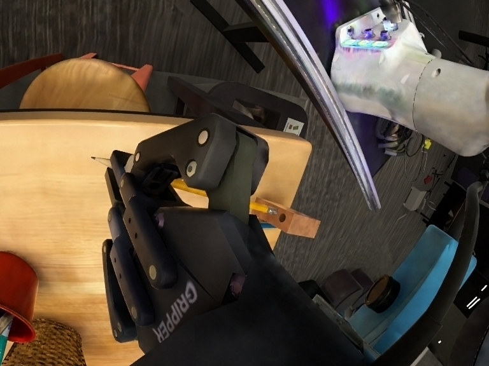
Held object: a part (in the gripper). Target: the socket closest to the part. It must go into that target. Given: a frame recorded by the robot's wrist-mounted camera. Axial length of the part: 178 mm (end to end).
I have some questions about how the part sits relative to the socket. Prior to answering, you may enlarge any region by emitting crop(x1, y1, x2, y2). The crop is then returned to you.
crop(220, 160, 320, 260)
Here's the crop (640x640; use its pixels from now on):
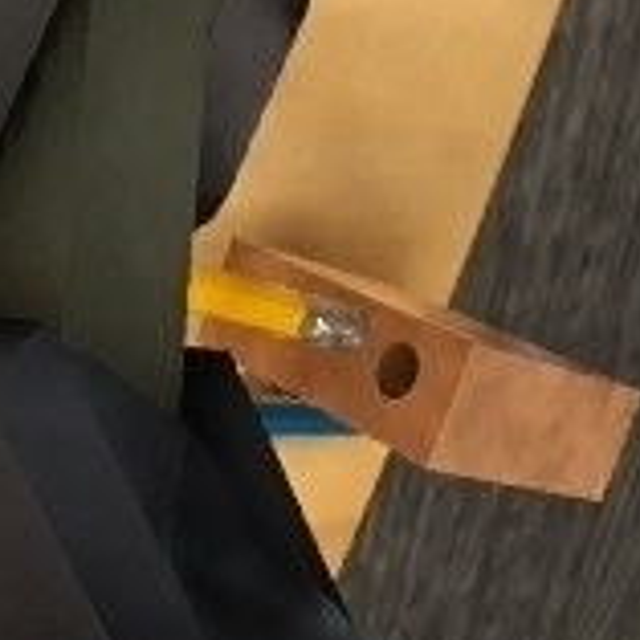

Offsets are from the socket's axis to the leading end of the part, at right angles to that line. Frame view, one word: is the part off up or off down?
up

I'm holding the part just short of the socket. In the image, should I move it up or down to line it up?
down

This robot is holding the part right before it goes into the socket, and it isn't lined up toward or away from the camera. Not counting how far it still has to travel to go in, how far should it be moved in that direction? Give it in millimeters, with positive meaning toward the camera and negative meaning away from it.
+3 mm

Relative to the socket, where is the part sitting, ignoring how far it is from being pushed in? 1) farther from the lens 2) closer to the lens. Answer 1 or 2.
1

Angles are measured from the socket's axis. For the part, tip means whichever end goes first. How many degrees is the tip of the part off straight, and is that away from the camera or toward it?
4°, away from the camera

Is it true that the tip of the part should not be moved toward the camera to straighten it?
No
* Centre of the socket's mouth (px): (397, 370)
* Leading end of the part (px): (349, 330)
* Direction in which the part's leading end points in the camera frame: [0.73, 0.26, 0.63]
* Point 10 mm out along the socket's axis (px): (355, 359)
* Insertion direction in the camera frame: [0.78, 0.27, 0.57]
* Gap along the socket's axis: 10 mm
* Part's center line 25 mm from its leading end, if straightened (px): (233, 298)
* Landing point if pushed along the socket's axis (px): (391, 341)
